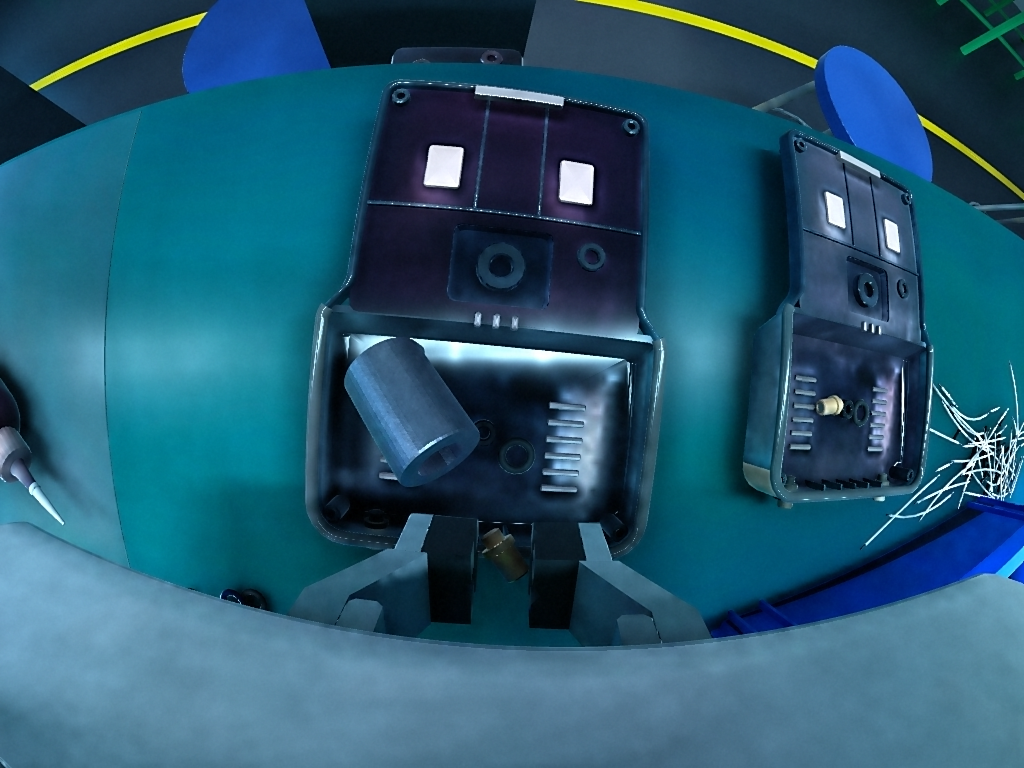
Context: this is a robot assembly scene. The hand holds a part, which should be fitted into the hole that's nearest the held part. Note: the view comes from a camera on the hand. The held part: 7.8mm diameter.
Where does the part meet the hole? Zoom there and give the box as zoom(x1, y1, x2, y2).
zoom(360, 390, 550, 580)
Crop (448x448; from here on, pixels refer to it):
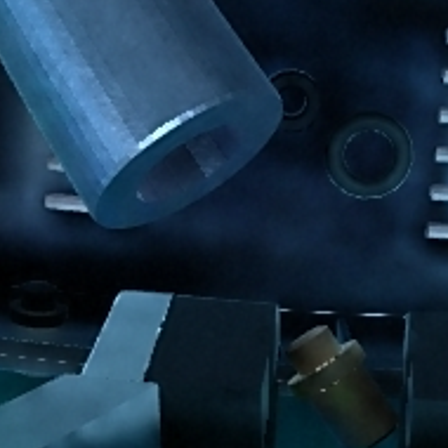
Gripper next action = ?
Swing the part's back end 14° closer to the camera, pivoting on its leading end. Shift the part 1.7 mm closer to the camera. Then guide it straight in.
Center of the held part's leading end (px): (303, 336)
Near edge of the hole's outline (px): (178, 145)
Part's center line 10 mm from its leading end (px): (363, 422)
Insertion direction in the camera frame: [-0.57, -0.73, 0.37]
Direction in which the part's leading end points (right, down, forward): [-0.55, -0.82, 0.15]
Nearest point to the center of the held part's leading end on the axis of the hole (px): (305, 331)
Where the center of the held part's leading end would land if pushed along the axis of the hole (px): (191, 171)
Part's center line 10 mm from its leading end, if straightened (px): (365, 422)
